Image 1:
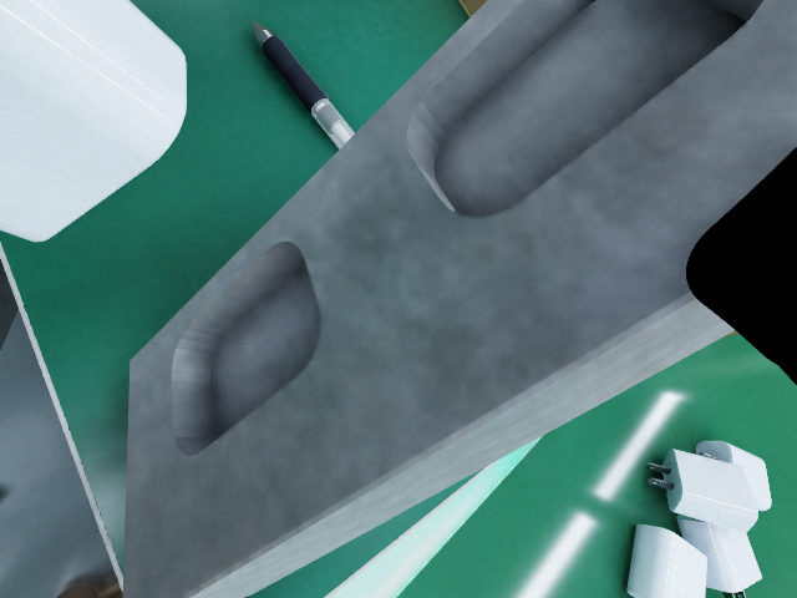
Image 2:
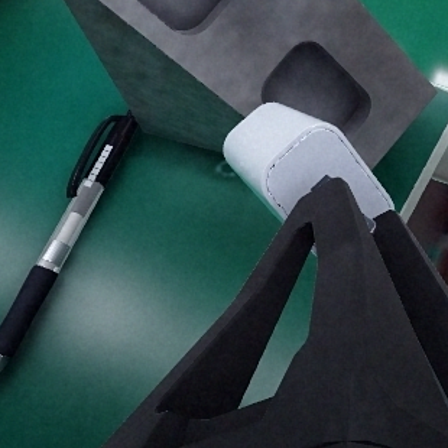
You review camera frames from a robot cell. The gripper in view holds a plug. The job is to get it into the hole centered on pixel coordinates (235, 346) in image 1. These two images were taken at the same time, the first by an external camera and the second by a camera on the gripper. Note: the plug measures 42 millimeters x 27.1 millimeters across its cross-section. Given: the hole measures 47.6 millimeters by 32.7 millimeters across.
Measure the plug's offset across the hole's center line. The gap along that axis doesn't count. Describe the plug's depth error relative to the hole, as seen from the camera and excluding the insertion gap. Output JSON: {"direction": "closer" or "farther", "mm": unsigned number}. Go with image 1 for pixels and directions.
{"direction": "farther", "mm": 13.1}

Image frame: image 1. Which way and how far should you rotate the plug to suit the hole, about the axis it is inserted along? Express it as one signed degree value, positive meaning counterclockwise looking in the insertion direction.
+11°

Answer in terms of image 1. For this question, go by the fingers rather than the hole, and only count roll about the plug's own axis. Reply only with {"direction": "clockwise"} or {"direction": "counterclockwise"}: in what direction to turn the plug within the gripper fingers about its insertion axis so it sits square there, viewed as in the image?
{"direction": "counterclockwise"}

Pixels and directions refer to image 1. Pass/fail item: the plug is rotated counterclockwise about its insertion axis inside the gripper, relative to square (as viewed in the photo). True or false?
False

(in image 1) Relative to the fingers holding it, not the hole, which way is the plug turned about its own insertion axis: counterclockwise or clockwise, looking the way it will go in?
Clockwise

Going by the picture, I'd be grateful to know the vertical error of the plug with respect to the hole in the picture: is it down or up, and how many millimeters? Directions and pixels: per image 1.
Up, 26.9 mm

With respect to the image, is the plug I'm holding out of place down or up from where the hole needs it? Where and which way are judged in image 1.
up

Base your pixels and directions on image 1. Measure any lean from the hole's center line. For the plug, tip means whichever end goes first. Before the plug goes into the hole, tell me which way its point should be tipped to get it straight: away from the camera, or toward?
Toward
